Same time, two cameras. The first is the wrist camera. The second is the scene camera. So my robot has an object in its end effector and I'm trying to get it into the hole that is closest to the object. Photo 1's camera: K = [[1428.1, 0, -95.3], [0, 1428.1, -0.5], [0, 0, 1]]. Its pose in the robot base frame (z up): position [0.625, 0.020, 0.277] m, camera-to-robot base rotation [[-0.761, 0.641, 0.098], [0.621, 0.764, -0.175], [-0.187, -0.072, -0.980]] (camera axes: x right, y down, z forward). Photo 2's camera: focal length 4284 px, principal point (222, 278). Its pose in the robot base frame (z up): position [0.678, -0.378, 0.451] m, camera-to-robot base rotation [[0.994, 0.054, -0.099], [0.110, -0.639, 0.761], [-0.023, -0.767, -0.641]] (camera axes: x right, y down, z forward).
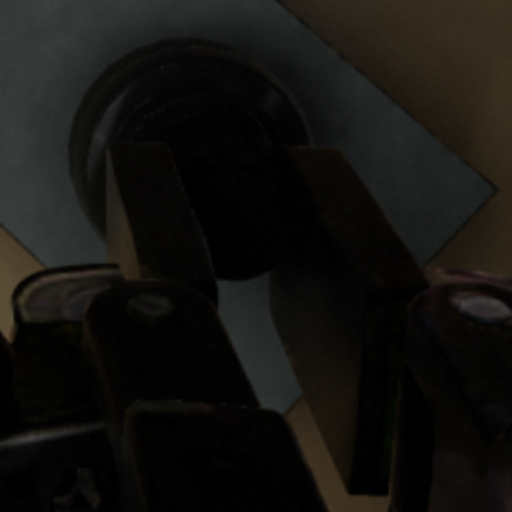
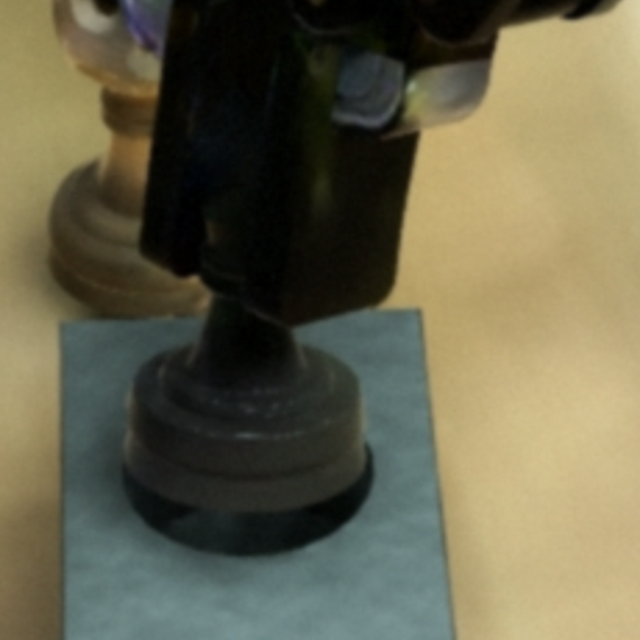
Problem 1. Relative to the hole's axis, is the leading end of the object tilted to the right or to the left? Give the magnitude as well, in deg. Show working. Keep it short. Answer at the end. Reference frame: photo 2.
Leading end at (244, 455)
30 mm back along its center line: (249, 242)
If it were straight, that would be at (240, 274)
The difference has a component of 10.0 px to the right
At about 8.06 px/mm, that's 10.0 / 8.06 = 1.2 mm
Its rear end leans asin(1.2 / 30) = 2° that way, so its leading end points to the left
=> left, 2 degrees
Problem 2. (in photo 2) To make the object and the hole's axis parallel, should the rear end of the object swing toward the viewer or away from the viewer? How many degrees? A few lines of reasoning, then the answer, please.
If it were straight, the object would be seen about 48° from end-on
It's seen about 62° from end-on
Its rear end leans 62 - 48 = 14° away from the viewer, so its leading end points toward the viewer
=> toward, 14 degrees
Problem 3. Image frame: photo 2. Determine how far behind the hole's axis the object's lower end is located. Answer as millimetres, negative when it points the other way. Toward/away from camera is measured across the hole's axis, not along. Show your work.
Leading end at (244, 455), hole at (247, 469)
Gap along the axis ≈ 4.0 mm
Pushed straight in, it lands at (245, 478)
Its miss has a component of 8.5 px toward the viewer
Scale that way ≈ 5.26 px/mm
Offset = 8.5 / 5.26 = 1.6 mm
=> -1.6
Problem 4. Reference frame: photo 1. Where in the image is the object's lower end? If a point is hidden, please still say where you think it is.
(184, 152)
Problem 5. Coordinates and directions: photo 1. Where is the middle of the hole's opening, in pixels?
(191, 161)
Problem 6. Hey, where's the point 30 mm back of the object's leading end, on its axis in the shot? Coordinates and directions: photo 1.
(227, 215)
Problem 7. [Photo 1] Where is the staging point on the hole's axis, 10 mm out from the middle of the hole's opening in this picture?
(192, 164)
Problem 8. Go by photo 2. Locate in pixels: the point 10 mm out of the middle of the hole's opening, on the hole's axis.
(246, 411)
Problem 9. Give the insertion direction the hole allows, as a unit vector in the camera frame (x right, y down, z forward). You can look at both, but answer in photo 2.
[0.02, 0.77, 0.64]
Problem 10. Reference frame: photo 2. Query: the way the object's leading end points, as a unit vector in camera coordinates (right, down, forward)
[-0.02, 0.90, 0.43]
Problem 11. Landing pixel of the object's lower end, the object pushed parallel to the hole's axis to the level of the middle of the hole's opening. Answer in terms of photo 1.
(184, 151)
